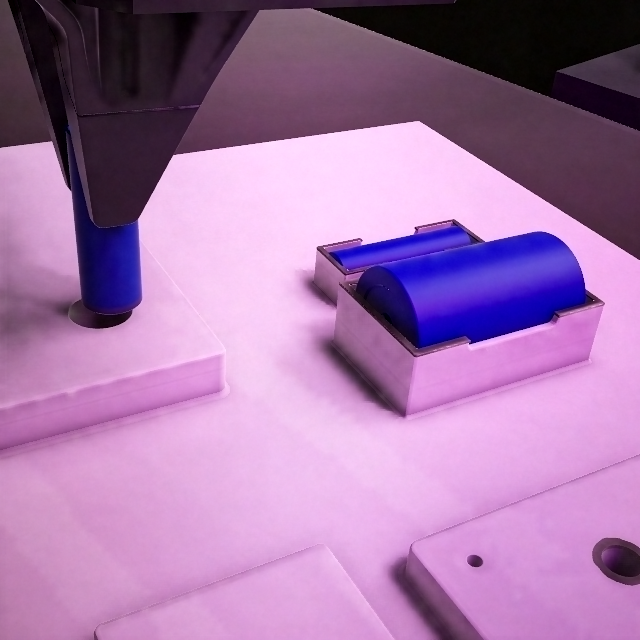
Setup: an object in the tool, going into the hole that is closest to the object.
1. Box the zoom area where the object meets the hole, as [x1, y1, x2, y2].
[20, 180, 200, 360]
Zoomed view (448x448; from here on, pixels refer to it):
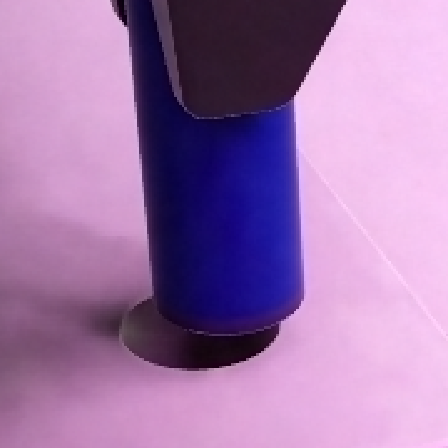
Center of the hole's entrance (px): (200, 325)
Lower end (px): (229, 297)
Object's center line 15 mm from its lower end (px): (222, 176)
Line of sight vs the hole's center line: 57°
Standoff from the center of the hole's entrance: 4.0 mm
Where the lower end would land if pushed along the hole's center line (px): (231, 328)
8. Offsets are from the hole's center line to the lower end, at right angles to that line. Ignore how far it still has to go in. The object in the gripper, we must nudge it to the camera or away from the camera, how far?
Away from the camera, 0.9 mm.
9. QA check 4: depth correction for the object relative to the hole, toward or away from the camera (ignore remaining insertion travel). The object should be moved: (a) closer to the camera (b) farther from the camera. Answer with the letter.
b
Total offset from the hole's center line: 3.4 mm
